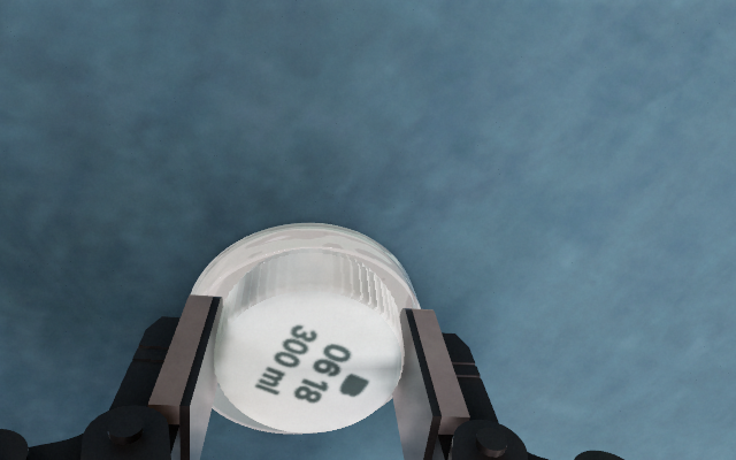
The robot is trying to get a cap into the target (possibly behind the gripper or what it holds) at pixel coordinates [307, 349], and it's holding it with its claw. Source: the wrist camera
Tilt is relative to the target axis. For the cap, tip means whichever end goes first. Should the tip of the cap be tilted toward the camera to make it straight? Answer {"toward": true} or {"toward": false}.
{"toward": true}
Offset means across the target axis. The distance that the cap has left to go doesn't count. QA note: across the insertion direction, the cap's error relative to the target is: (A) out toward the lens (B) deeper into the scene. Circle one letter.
A
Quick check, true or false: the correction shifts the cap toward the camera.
False
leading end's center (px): [310, 318]
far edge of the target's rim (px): [316, 430]
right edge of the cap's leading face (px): [393, 311]
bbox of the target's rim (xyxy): [185, 250, 420, 431]
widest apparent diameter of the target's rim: 236 px
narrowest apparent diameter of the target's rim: 179 px
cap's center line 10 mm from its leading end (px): [310, 346]
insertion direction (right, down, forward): [-0.16, -0.50, 0.85]
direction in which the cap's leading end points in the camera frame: [-0.07, -0.49, 0.87]
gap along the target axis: 2.4 mm
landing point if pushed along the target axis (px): [310, 312]
